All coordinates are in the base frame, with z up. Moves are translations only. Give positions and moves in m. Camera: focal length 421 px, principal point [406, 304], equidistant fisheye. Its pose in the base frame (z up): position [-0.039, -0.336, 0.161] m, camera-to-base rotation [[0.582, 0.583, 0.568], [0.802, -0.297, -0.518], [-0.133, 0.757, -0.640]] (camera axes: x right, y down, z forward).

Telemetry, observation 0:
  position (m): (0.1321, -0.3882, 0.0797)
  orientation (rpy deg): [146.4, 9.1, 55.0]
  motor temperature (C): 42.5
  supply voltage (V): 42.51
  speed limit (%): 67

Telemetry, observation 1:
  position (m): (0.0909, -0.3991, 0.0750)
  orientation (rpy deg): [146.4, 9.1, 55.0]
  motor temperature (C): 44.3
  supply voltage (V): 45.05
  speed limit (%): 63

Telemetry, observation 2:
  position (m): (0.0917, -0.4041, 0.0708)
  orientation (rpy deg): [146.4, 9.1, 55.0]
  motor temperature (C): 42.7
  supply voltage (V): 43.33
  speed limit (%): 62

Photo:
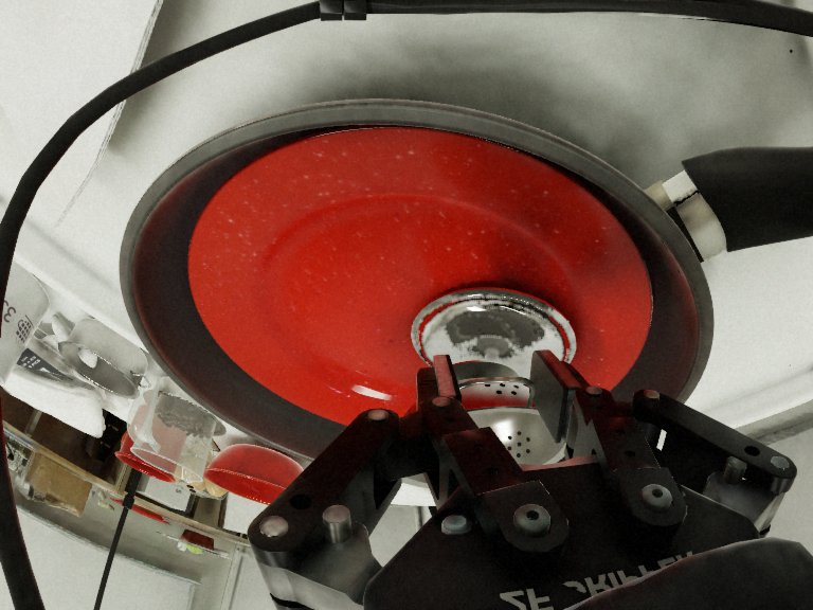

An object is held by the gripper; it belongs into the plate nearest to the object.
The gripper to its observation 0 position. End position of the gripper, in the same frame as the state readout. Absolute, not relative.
(0.1321, -0.3882, 0.0797)
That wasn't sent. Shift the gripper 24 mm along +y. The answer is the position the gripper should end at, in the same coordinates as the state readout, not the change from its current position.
(0.0917, -0.3801, 0.0708)
